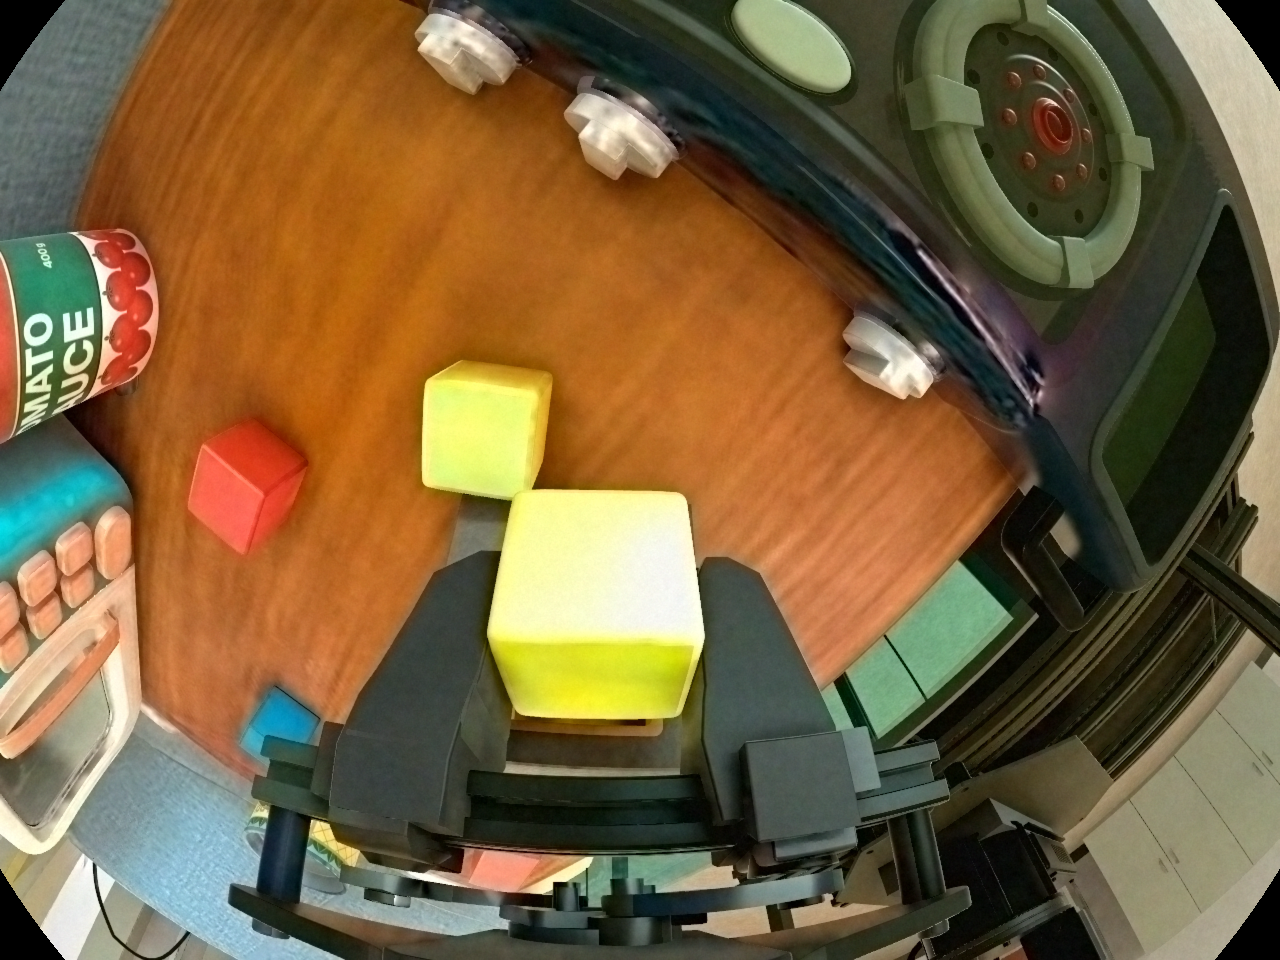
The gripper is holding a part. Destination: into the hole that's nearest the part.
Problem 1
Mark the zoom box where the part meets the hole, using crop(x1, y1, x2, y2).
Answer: crop(430, 500, 770, 840)
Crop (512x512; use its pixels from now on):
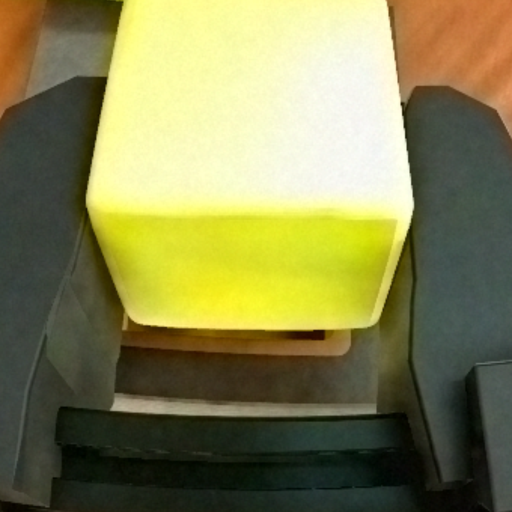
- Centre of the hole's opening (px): [224, 234]
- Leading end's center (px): [255, 227]
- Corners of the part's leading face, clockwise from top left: [151, 133], [362, 135], [378, 332], [129, 329]
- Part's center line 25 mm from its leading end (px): [250, 107]
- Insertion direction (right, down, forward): [-0.06, 0.65, 0.76]
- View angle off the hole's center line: 21.0°
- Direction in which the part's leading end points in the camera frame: [-0.04, 0.75, 0.67]
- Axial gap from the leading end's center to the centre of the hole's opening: 18.1 mm
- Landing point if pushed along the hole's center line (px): [255, 271]
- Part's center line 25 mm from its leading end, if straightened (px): [254, 135]
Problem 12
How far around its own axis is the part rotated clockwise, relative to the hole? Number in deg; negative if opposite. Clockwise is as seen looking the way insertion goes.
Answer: -1.2
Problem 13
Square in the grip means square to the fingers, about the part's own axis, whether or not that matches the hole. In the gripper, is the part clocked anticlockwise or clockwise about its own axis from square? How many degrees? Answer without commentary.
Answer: Clockwise, 0.6°
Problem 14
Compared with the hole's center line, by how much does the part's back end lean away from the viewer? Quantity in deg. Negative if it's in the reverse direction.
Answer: 7.8
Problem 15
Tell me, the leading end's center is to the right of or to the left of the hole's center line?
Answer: Right
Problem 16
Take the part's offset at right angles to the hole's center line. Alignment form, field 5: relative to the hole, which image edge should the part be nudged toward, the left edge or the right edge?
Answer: Left edge
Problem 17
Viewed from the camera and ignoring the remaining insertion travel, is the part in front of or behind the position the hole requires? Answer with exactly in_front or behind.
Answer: in_front
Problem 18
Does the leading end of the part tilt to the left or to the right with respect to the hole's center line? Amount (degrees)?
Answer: Right, 0.3°
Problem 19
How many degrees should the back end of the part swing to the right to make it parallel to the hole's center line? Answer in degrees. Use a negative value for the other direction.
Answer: 0.3
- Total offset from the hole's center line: 7.6 mm
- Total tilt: 7.8°
